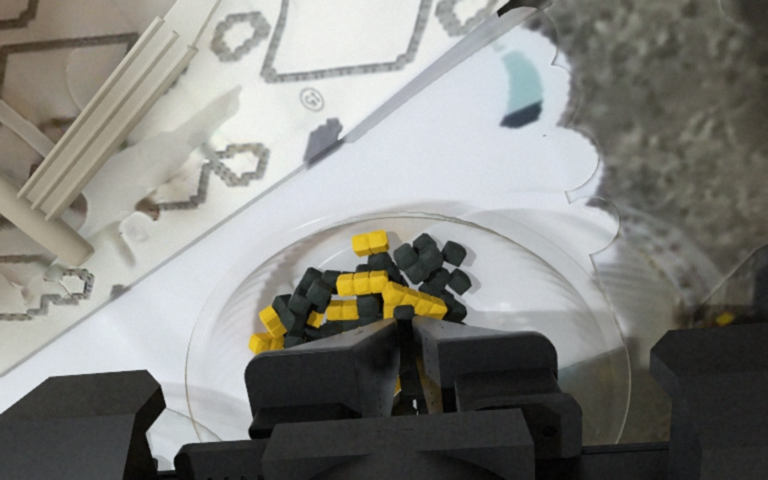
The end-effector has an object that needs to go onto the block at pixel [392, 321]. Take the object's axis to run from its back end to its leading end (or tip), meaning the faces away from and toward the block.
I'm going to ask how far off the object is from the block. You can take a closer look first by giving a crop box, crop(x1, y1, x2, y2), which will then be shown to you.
crop(360, 270, 460, 370)
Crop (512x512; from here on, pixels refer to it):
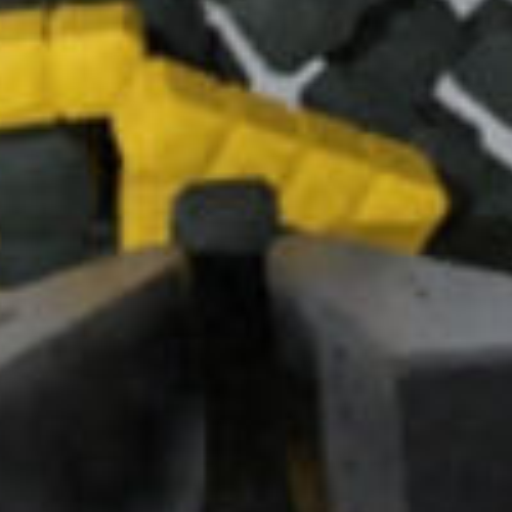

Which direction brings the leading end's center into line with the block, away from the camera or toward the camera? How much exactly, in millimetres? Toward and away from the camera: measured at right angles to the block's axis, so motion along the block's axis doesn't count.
Away, 0.5 mm

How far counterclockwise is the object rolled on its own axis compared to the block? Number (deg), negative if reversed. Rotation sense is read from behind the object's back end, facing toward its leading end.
+6

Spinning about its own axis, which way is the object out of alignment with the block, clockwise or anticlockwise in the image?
It's out anticlockwise.

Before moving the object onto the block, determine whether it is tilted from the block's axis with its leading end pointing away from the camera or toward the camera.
Away

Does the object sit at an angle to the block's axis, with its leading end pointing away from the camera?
Yes

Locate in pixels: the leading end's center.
x=239, y=315

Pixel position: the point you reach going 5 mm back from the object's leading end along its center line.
x=239, y=341

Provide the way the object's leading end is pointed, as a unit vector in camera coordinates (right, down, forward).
[0.05, -0.21, 0.98]

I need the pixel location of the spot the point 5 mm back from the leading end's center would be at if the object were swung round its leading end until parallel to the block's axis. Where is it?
x=240, y=351

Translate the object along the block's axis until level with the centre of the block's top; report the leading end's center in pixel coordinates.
x=238, y=262

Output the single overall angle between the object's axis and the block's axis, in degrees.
10 degrees
